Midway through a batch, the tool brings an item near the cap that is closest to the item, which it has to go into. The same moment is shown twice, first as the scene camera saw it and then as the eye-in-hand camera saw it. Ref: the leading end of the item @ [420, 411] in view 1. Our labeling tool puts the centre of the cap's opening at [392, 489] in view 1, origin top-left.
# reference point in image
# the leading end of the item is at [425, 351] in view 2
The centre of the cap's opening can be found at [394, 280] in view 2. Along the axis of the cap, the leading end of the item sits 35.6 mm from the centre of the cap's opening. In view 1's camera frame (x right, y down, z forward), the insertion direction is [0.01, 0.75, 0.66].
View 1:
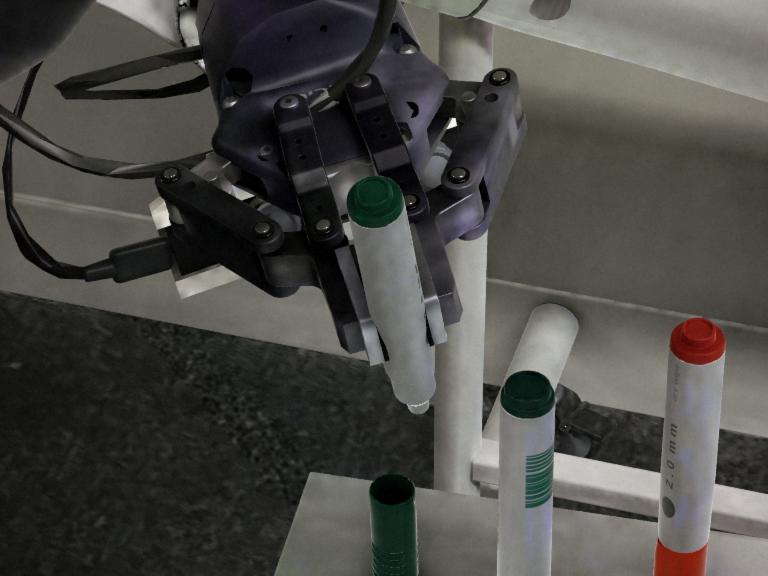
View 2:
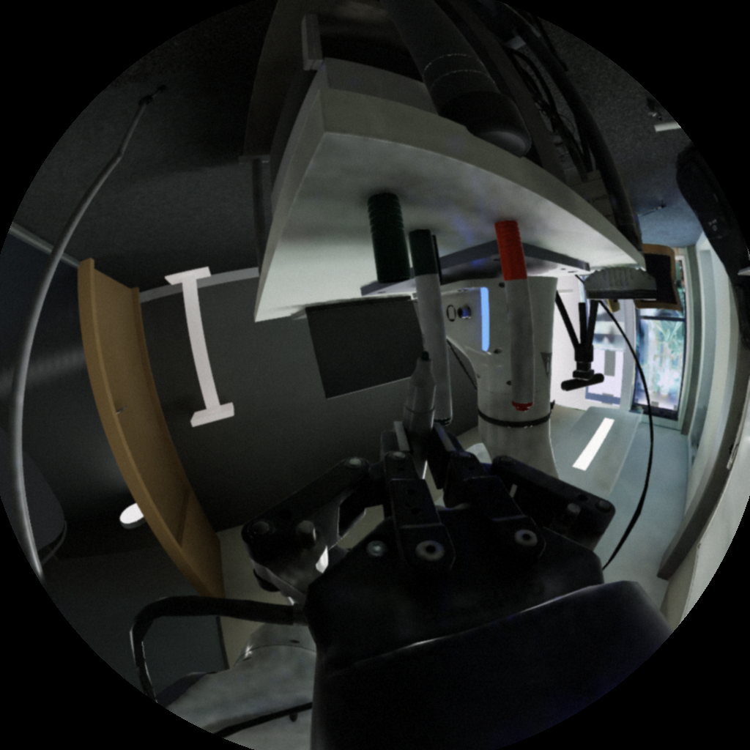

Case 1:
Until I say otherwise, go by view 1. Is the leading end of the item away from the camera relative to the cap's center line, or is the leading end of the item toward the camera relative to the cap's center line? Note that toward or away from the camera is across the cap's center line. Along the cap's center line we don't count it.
Away
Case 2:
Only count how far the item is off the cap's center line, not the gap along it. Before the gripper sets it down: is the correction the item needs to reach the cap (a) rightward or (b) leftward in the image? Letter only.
b
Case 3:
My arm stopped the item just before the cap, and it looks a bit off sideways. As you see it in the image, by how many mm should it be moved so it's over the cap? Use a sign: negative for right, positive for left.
+9.7 mm
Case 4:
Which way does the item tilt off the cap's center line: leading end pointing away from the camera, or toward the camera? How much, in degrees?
Away, 14°
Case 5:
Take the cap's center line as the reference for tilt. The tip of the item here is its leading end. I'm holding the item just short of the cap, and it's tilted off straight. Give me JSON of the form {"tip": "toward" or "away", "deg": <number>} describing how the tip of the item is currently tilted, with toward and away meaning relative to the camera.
{"tip": "away", "deg": 14}
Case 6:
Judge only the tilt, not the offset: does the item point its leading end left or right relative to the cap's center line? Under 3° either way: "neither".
Right
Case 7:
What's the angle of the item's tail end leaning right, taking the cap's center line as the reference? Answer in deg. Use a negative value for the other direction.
-6
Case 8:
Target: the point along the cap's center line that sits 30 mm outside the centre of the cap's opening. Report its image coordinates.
[391, 427]
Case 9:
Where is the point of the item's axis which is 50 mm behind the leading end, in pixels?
[402, 330]
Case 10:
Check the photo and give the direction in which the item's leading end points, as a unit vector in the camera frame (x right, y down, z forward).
[0.12, 0.56, 0.82]
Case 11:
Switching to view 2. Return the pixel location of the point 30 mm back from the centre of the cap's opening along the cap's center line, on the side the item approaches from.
[404, 342]
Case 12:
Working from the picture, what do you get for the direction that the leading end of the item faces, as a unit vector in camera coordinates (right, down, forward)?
[0.02, -0.91, -0.41]
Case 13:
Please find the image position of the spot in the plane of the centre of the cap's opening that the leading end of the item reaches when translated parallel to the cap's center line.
[415, 277]
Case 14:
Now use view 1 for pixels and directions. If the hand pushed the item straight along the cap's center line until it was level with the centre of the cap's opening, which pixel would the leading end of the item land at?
[420, 485]
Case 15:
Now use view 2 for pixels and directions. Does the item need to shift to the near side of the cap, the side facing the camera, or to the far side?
near
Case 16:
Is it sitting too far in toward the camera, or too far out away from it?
Too far out away from it
